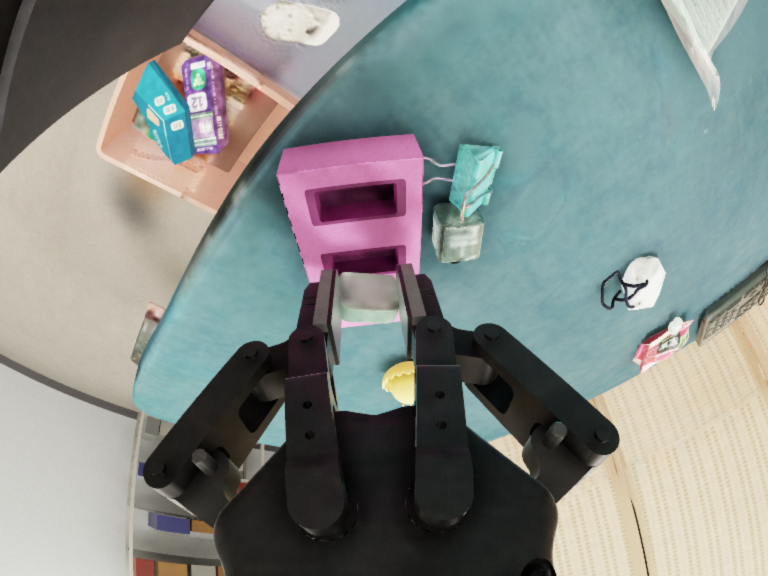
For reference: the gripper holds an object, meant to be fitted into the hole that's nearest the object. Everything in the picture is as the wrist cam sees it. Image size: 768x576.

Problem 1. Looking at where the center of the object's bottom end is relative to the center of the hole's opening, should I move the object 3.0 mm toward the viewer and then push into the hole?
Not yet. Swing the object's rear end 2 deg away from the viewer, pivoting on its leading end. Turn it 14 deg anticlockwise, as seen from its rear end. Then make that move, and slide it straight in.
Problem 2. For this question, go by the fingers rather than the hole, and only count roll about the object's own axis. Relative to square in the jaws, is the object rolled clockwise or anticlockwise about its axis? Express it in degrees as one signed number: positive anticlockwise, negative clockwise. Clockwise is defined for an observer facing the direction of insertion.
-12
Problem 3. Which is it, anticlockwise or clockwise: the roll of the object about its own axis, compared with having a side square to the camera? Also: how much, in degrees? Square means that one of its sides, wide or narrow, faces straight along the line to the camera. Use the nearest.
12 deg clockwise
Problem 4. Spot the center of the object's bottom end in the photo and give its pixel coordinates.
x=366, y=280
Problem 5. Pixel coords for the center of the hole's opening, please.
x=364, y=263
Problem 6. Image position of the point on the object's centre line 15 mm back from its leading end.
x=368, y=305
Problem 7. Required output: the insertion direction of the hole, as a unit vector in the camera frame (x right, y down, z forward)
[-0.11, -0.77, 0.62]
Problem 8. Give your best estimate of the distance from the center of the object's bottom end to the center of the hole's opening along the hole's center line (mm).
8.3
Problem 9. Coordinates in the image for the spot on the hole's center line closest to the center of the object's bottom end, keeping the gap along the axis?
x=365, y=276
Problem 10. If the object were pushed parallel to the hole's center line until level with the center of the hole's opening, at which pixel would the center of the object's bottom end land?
x=365, y=267
